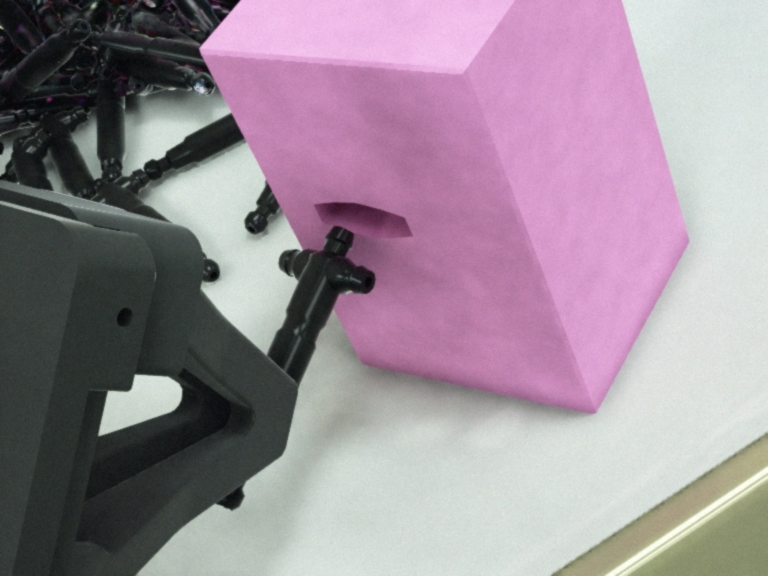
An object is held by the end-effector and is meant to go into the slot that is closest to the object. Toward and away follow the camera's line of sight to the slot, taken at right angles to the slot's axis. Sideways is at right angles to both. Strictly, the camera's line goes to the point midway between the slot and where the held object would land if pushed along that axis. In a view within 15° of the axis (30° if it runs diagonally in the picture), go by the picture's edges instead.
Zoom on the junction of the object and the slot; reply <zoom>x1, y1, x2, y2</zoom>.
<zoom>0, 130, 430, 560</zoom>
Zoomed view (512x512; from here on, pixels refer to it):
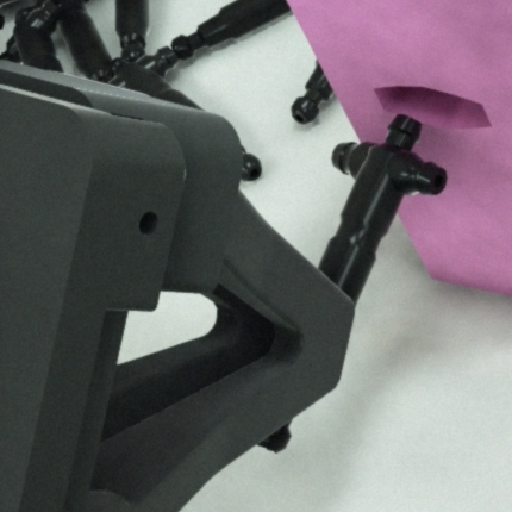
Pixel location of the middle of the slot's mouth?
(431, 107)
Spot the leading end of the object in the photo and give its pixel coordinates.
(409, 120)
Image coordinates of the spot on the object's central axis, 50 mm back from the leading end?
(286, 401)
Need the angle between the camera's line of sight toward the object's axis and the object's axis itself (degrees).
77.0 deg
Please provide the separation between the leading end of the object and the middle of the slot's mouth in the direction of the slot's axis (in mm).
2 mm
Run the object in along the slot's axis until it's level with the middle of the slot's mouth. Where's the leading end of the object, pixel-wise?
(415, 111)
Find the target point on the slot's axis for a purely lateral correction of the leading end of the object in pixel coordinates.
(425, 116)
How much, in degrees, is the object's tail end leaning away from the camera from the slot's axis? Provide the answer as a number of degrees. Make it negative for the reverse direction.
18.2
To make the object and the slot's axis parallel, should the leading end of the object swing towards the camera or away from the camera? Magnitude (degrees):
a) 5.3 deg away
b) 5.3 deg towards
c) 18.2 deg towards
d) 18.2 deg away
d
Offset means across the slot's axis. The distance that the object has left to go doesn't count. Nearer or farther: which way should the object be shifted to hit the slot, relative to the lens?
Nearer
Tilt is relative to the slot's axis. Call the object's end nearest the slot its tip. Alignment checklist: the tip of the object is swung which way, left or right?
left
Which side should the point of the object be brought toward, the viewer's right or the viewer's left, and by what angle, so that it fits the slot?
The viewer's right, 11.6°
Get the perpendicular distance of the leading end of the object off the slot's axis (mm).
4 mm
